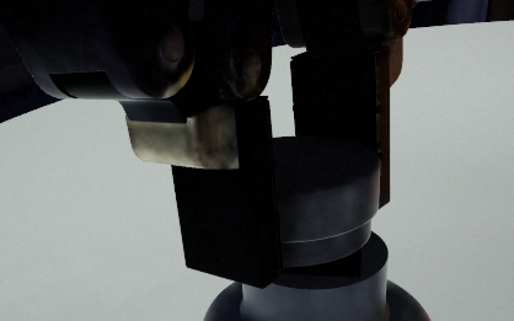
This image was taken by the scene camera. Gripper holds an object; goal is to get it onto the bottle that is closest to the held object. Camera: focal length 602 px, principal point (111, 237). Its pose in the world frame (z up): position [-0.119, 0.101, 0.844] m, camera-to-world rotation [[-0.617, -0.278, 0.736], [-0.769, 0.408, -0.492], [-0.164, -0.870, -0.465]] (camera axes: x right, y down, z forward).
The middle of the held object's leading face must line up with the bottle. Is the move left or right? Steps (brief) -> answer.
Lower end at (287, 229), bottle at (311, 250)
Gap along the axis ≈ 2.6 mm
Pushed straight on, it lands at (287, 239)
Its miss has a component of 24.0 px left
Scale that way ≈ 4.51 px/mm
Offset = 24.0 / 4.51 = 5.3 mm
Answer: right

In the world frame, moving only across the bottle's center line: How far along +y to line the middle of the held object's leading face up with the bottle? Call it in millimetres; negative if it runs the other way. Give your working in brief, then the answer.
Move right ≈ 5.3 mm, along [-0.80, -0.60, 0.00]
Move to the far side ≈ -5.0 mm, along [0.60, -0.80, 0.00]
y: 5.3 × -0.6 + -5.0 × -0.8 = 0.8 mm
Answer: 0.8

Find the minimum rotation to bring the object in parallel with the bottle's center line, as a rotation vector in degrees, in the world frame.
[-3, -2, 0]

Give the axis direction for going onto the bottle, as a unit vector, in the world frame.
[0.00, 0.00, -1.00]

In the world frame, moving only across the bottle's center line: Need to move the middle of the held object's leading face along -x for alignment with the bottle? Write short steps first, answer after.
Move right ≈ 5.3 mm, along [-0.80, -0.60, 0.00]
Move to the far side ≈ -5.0 mm, along [0.60, -0.80, 0.00]
x: 5.3 × -0.8 + -5.0 × 0.6 = -7.2 mm
Answer: yes

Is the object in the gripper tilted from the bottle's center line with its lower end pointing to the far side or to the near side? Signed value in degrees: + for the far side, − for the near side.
-3

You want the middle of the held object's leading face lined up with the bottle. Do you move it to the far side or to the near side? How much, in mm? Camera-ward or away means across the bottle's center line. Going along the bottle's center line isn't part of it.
5.0 mm to the near side

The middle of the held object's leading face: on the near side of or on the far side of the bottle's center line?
far side

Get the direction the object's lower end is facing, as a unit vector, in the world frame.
[-0.04, 0.05, -1.00]

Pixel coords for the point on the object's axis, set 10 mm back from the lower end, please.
(285, 190)

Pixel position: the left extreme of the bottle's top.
(239, 251)

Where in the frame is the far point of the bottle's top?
(309, 217)

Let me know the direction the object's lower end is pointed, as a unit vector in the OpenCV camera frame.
[0.15, 0.90, 0.41]

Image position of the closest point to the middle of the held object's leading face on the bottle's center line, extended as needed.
(311, 240)
